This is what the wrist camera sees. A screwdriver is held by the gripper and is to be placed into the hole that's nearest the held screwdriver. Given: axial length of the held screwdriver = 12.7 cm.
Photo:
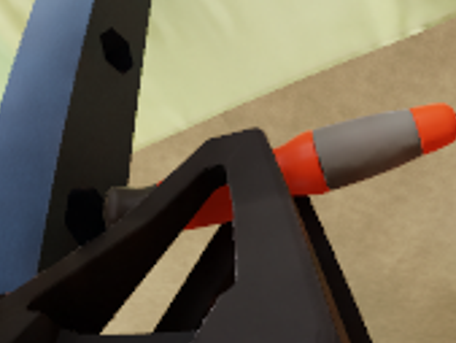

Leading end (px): (115, 221)
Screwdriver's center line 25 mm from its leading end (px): (205, 194)
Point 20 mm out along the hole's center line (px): (149, 201)
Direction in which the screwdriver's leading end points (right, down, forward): [-0.91, 0.28, 0.31]
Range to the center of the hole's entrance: 14.0 cm
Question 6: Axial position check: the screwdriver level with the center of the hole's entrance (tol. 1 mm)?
No
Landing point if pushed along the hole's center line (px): (92, 227)
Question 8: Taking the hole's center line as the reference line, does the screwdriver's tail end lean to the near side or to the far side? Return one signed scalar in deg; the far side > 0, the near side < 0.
12
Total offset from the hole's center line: 2.3 mm
